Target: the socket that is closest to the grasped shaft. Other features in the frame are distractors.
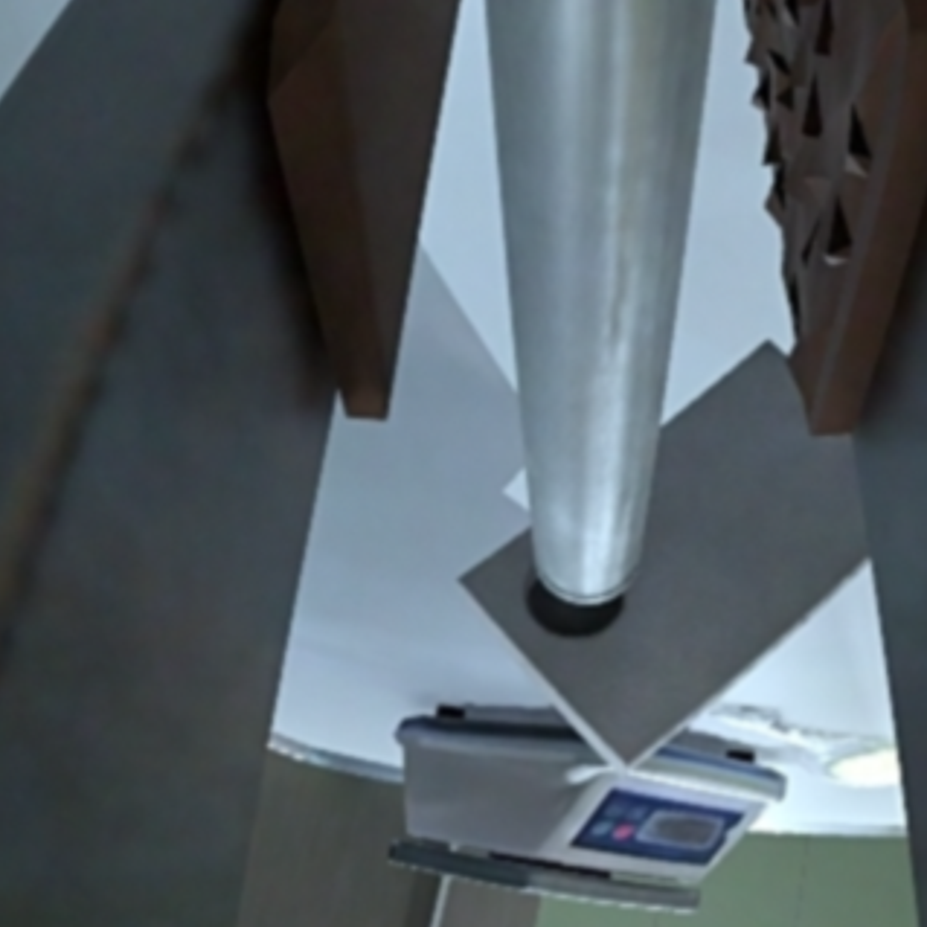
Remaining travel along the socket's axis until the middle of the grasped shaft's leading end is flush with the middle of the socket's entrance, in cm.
Hard to tell from nearly end-on: about 2.00 to 4.80 cm. A look from the side would help.
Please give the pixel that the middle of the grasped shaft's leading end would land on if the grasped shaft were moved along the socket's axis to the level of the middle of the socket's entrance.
[585, 598]
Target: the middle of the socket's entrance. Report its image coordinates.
[574, 590]
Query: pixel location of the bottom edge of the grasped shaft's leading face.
[587, 605]
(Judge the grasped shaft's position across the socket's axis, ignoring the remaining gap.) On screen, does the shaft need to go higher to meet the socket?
Yes
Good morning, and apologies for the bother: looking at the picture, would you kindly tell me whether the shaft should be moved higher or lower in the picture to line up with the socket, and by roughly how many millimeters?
Higher, by 1.9 mm
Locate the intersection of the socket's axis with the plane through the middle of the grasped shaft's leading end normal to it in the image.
[574, 548]
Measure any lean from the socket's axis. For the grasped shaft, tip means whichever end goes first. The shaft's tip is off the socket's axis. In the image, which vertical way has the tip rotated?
Down
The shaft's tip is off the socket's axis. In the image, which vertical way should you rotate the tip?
Up
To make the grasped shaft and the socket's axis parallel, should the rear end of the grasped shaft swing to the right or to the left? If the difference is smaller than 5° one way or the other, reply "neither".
neither
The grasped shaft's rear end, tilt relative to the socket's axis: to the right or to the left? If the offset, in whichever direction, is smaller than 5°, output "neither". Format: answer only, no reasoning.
neither
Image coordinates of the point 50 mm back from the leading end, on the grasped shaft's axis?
[589, 465]
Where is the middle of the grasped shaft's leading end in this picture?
[587, 557]
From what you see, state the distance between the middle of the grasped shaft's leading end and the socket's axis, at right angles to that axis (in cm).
0.30 cm
